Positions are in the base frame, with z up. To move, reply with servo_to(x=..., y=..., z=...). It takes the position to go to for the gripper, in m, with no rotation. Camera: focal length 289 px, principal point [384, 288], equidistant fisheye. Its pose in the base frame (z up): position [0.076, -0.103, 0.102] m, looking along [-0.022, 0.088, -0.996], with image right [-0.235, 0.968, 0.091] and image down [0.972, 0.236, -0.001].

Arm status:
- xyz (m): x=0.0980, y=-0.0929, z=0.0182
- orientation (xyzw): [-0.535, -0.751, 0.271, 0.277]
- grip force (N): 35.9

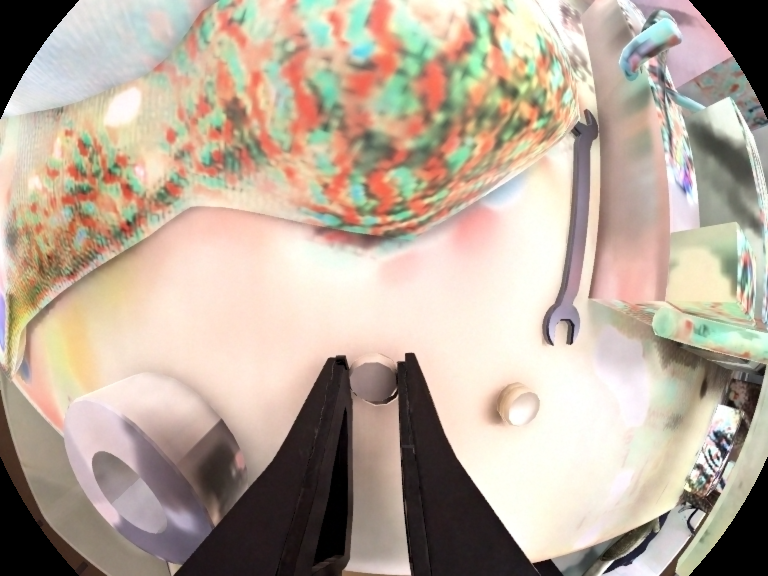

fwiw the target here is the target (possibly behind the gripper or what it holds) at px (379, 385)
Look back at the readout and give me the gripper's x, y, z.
x=0.0980, y=-0.0929, z=0.0182
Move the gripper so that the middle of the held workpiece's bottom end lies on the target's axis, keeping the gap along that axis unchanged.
servo_to(x=0.1024, y=-0.0896, z=0.0182)
